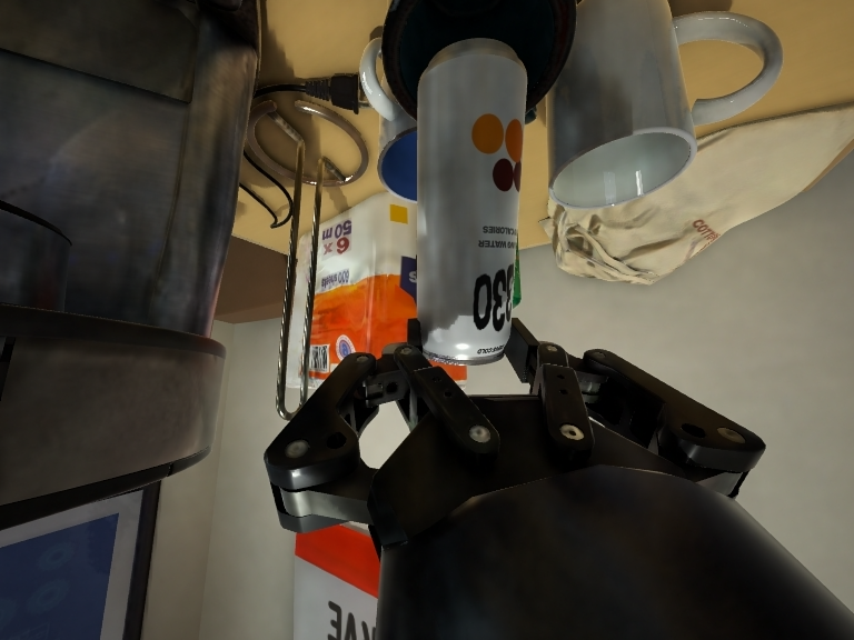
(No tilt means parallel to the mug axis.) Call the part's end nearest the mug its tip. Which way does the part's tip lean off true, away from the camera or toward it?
Toward

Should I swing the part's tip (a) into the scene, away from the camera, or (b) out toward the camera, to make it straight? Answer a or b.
a

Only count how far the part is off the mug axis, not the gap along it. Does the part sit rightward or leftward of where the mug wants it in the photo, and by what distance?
Leftward, 1.0 mm

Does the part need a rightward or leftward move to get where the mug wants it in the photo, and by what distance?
Rightward, 1.0 mm

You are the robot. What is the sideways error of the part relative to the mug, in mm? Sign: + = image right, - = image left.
-1.0 mm

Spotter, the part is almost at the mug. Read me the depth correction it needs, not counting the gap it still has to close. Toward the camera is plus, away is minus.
-15.2 mm

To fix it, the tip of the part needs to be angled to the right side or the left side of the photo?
It needs to be angled to the left side.

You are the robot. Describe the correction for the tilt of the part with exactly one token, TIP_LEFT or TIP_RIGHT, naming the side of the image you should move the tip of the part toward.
TIP_LEFT
